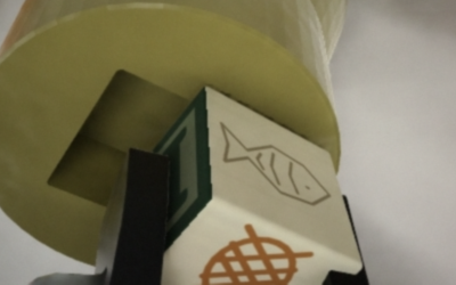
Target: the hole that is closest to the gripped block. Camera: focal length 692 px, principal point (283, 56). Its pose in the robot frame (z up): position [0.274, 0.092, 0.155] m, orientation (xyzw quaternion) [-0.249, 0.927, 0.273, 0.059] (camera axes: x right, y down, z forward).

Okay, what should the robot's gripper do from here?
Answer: Swing the gripped block's rear end 4° to the left and 4° further from the camera, pivoting on its leading end. Roll it 5° anticlockwise, as seen from its rear end. Shift the gripped block 13.4 mm to the left and 5.2 mm further from the camera. Then push it straight in.

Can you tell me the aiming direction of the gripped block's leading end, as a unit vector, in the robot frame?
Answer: [0.34, 0.14, -0.93]

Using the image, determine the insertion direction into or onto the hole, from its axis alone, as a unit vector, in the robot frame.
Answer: [0.30, 0.05, -0.95]

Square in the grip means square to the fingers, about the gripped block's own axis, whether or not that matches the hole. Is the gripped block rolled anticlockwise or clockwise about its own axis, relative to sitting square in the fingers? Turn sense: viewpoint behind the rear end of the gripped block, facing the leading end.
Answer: Clockwise

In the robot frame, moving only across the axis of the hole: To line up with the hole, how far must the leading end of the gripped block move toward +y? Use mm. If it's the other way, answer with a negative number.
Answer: 8.9

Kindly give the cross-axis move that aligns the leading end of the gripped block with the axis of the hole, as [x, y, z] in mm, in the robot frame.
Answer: [10.7, 8.9, 3.8]

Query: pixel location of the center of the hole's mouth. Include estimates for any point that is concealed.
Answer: (159, 162)

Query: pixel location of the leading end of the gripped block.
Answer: (225, 170)

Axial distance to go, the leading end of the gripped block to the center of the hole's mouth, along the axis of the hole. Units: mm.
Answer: 6.5 mm

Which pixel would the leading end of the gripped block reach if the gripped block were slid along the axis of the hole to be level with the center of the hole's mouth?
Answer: (226, 148)
